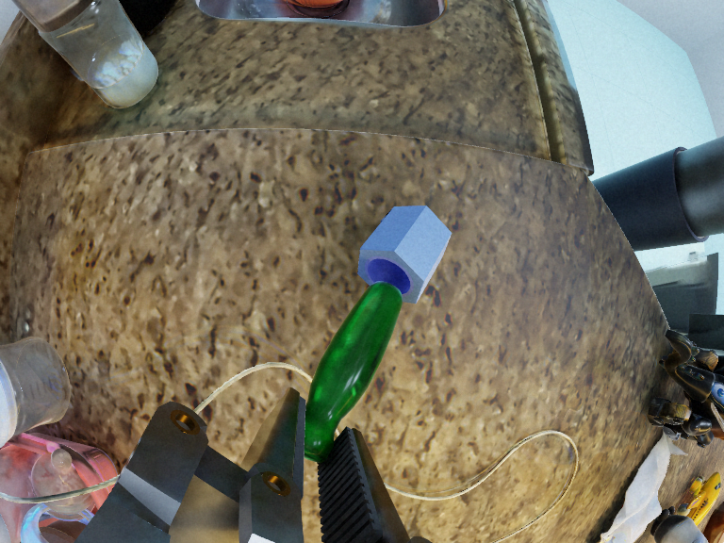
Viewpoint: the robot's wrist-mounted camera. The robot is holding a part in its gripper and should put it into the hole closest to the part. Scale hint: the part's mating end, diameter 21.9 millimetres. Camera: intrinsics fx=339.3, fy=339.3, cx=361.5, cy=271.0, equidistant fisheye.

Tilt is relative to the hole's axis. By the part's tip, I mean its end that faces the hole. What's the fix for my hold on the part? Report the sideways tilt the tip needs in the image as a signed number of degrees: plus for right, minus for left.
5.4°
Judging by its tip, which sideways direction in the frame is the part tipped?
Left
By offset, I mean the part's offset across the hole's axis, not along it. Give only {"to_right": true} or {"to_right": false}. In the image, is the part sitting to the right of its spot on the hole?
{"to_right": true}
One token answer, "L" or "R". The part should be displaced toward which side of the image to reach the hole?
L
